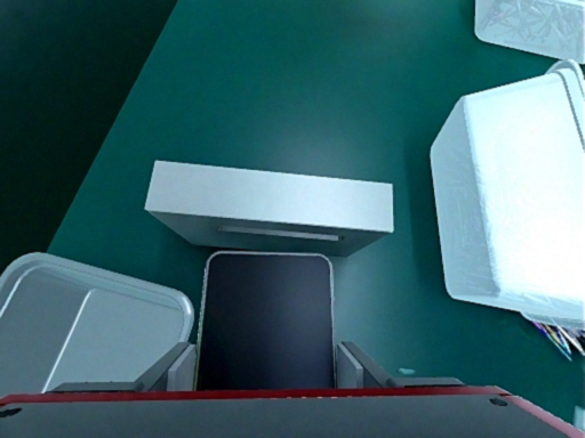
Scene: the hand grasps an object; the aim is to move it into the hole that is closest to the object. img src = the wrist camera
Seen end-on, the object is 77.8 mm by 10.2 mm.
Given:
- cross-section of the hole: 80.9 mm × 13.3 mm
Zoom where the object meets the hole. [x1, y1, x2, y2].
[190, 198, 430, 438]
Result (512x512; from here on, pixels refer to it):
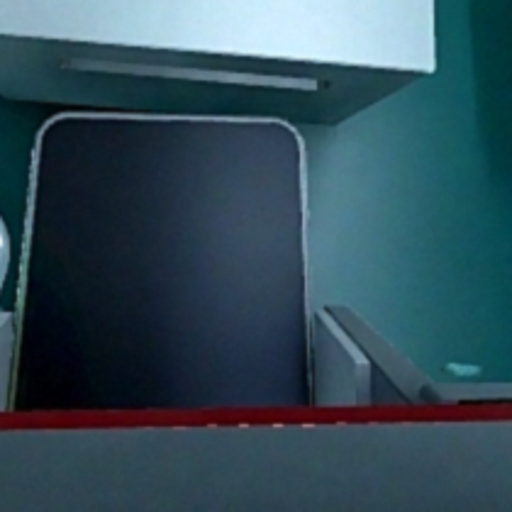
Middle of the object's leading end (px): (172, 115)
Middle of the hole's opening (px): (195, 74)
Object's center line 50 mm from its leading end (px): (167, 297)
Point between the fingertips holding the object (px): (165, 364)
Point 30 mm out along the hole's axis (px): (186, 178)
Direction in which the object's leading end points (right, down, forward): [0.00, -0.94, 0.34]
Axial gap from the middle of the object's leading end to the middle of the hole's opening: 12 mm
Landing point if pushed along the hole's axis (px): (176, 76)
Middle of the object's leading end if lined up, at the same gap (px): (192, 114)
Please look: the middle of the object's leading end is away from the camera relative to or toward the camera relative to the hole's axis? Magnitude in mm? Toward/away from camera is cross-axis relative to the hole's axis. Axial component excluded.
Can't tell exactly from this view: somewhere between 3 mm toward and 11 mm away. A closer look or another angle would help.
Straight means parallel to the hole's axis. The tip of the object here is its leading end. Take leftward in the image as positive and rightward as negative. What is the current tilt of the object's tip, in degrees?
4°
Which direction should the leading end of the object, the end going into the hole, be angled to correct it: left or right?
right
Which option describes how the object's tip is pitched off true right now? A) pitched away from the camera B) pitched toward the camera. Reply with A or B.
A
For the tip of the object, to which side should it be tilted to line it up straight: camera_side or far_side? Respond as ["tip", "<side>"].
["tip", "camera_side"]
